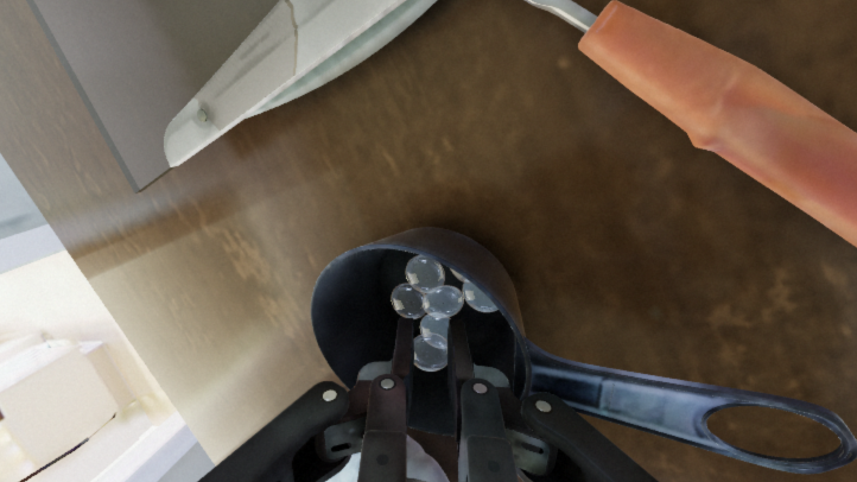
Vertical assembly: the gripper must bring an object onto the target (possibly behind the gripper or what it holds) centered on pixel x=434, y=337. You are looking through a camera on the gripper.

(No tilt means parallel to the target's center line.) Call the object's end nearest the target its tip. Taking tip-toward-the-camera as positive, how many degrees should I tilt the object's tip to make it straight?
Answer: 11 degrees
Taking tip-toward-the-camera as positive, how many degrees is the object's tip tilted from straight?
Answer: -11 degrees
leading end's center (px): (430, 347)
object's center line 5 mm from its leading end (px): (430, 354)
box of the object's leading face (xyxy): [410, 330, 449, 363]
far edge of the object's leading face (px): (423, 361)
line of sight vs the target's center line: 44°
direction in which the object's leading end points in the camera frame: [0.08, -0.33, 0.94]
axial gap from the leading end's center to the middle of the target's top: 7 mm
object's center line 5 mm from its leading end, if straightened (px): (426, 354)
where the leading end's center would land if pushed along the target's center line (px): (435, 337)
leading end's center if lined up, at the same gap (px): (430, 347)
